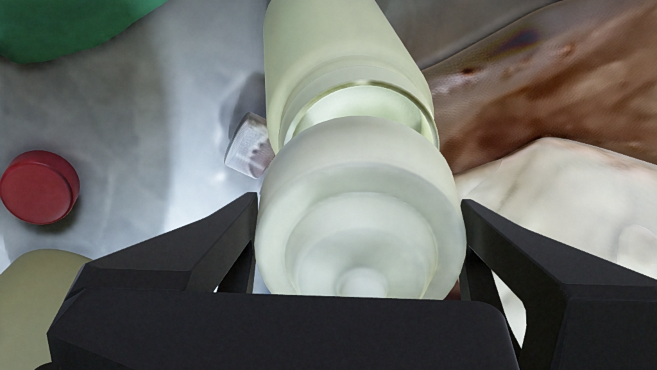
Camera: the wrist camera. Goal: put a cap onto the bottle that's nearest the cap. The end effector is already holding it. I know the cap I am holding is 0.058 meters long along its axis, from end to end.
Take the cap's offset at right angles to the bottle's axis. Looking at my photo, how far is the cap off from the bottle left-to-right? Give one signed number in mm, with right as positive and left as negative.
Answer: -5.0 mm
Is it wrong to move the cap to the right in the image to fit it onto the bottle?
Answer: No
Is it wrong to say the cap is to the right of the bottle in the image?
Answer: Yes
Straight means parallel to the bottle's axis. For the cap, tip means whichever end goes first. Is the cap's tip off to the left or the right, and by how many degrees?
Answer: The right, 7°
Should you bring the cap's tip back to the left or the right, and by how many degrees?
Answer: The left, 7°
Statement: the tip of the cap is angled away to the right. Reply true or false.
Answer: true
